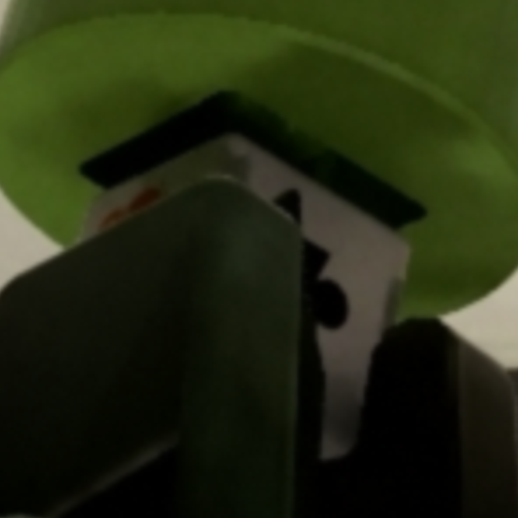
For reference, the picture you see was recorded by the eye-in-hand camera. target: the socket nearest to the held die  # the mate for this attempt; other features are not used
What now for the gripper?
It's lined up and straight, so slide it straight in.

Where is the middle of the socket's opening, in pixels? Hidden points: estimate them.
(249, 190)

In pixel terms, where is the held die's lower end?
(249, 215)

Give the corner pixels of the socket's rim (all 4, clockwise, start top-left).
(70, 169), (231, 85), (435, 213), (265, 282)

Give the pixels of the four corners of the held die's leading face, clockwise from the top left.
(85, 193), (234, 122), (420, 237), (263, 297)

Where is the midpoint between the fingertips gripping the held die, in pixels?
(246, 326)

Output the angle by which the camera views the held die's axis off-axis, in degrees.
61°

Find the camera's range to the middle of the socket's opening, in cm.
14.3 cm

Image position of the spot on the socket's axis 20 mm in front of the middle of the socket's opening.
(183, 474)

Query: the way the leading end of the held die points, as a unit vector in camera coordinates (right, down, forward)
[0.21, -0.79, 0.58]

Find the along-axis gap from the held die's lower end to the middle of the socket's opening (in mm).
1.8 mm

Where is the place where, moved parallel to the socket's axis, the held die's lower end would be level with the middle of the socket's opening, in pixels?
(255, 191)
